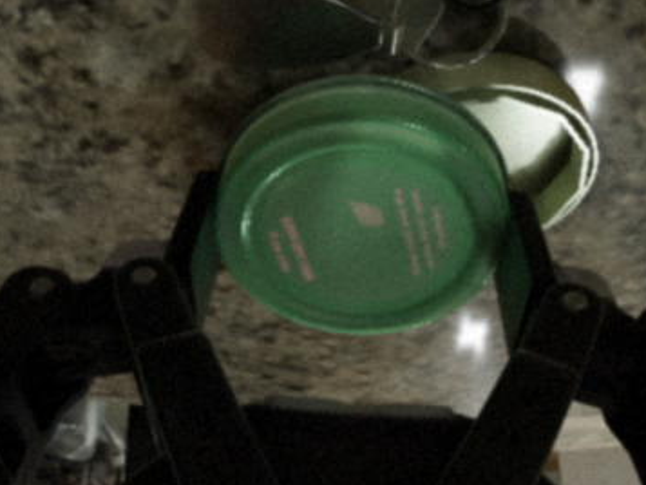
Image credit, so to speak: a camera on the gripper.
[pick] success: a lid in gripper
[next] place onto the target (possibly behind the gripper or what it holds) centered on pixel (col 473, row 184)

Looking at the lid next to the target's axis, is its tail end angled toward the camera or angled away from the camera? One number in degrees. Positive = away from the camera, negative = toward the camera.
-12
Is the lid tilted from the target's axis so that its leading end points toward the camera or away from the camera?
away
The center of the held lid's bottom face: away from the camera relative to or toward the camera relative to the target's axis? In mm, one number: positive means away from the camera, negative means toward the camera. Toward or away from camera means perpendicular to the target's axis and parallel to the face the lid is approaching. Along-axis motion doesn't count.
-7
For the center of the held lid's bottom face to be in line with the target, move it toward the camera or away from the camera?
away
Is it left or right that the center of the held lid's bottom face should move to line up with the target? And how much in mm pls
right, 29 mm
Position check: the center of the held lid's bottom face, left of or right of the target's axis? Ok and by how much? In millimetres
left, 29 mm
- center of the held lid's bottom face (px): [362, 202]
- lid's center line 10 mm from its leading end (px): [361, 230]
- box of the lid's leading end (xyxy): [216, 74, 509, 300]
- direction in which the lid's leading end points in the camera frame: [0.09, -0.56, 0.83]
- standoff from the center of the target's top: 8 mm
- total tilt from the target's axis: 12°
